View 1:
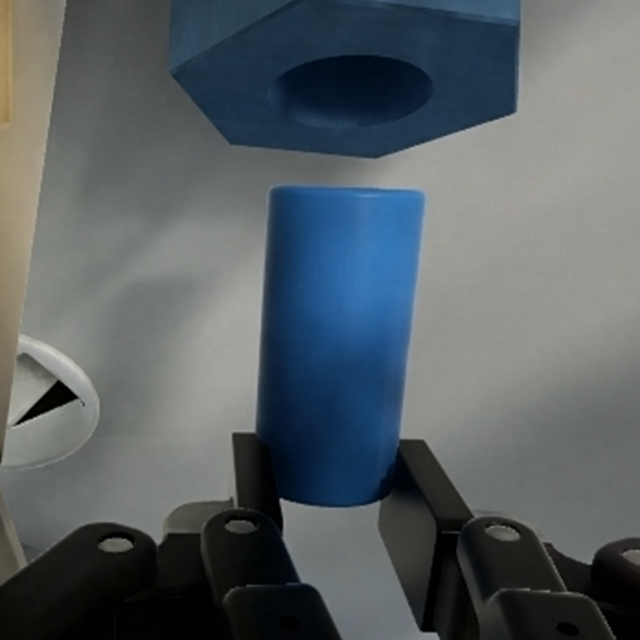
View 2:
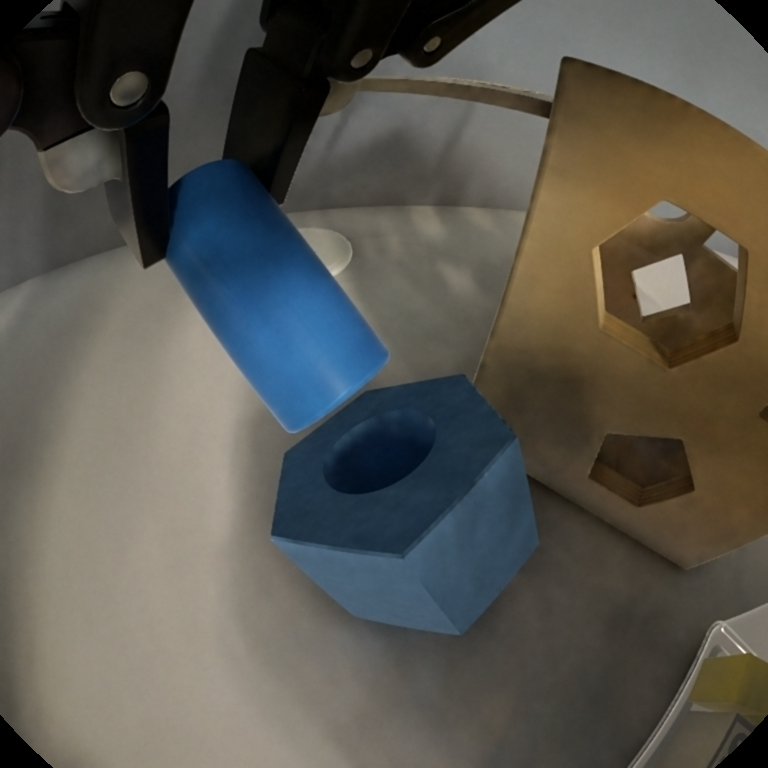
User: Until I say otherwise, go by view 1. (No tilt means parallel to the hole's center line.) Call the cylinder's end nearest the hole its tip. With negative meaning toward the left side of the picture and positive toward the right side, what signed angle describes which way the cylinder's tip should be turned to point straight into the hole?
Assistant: -3°
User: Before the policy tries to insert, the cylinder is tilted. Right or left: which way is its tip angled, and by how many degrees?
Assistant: Right, 3 degrees
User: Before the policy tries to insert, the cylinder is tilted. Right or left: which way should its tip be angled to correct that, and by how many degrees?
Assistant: Left, 3 degrees
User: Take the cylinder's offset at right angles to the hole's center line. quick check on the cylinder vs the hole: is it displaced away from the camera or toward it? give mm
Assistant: away from the camera, 2.3 mm
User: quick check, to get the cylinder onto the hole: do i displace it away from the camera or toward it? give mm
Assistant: toward the camera, 2.3 mm
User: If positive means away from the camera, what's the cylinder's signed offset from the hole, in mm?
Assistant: +2.3 mm
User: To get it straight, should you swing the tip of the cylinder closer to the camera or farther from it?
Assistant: farther
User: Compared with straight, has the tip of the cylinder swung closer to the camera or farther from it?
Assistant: closer
